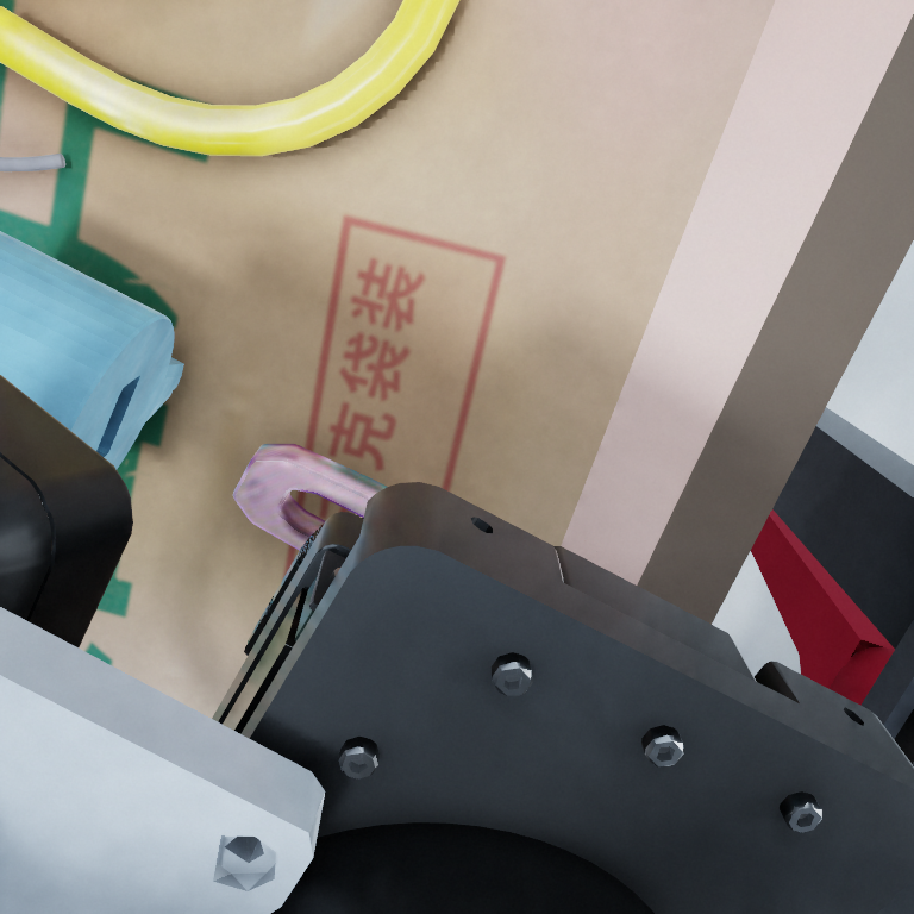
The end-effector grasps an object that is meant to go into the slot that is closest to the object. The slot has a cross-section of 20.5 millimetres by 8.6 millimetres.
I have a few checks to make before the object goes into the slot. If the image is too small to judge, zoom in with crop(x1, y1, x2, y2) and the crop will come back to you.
crop(0, 220, 410, 630)
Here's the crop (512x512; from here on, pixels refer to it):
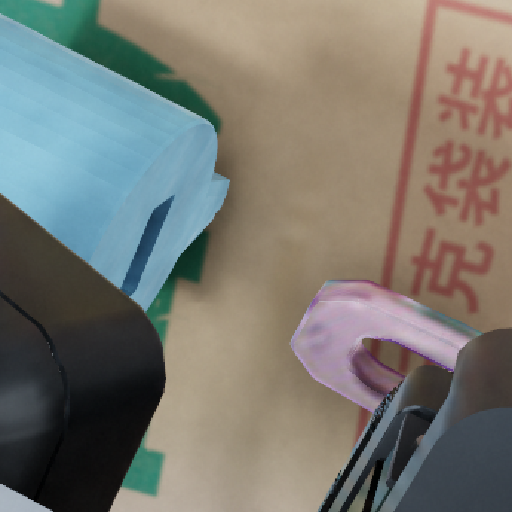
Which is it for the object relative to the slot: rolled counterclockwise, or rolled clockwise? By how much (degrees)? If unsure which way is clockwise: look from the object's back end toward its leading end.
counterclockwise, 1°
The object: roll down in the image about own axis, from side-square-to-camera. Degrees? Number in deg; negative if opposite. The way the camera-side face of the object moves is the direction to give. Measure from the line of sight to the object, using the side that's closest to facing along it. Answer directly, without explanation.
+26
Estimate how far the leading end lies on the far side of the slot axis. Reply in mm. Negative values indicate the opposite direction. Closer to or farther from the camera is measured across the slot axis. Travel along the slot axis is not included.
-0.5
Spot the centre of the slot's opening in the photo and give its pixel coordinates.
[143, 252]
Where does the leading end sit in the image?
[307, 311]
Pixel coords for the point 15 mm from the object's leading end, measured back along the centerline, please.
[387, 353]
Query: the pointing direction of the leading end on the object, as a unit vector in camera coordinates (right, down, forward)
[-0.87, -0.47, -0.15]
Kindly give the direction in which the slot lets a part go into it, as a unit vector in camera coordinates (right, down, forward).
[-0.88, -0.45, -0.12]
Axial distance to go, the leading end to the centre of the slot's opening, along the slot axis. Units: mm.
28.0 mm
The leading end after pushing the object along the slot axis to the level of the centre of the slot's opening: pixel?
[152, 234]
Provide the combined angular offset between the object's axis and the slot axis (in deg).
2°
